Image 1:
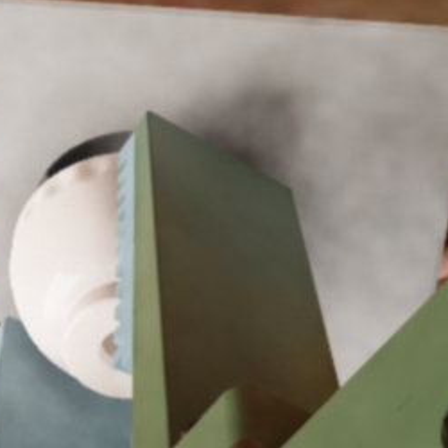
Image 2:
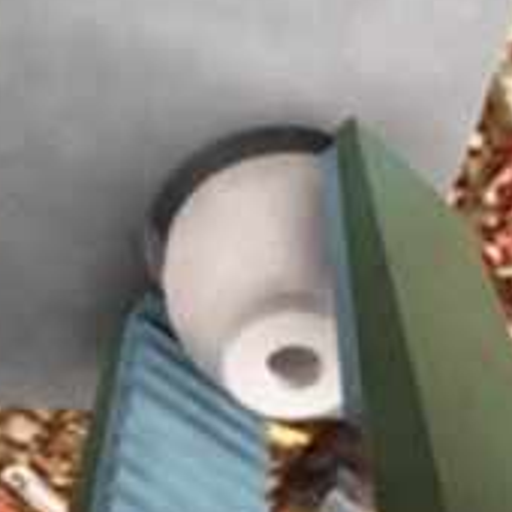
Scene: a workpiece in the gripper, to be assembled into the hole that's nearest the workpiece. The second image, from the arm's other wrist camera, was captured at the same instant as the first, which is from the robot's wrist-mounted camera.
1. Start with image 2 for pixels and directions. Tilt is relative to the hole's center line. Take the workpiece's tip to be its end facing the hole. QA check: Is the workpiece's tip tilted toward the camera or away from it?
The tip is tilted 2° away from the camera.
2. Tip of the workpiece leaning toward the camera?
No
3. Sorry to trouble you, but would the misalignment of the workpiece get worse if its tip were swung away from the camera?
Yes
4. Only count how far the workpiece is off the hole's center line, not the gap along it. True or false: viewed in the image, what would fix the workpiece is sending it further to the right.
False
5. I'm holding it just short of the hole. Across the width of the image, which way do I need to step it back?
To the left.
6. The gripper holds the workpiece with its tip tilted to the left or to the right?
The tip is tilted to the right.
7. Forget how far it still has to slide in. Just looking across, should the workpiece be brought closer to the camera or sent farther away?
closer
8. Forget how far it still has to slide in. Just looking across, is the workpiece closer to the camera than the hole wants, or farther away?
farther away
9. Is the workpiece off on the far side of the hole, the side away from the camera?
Yes
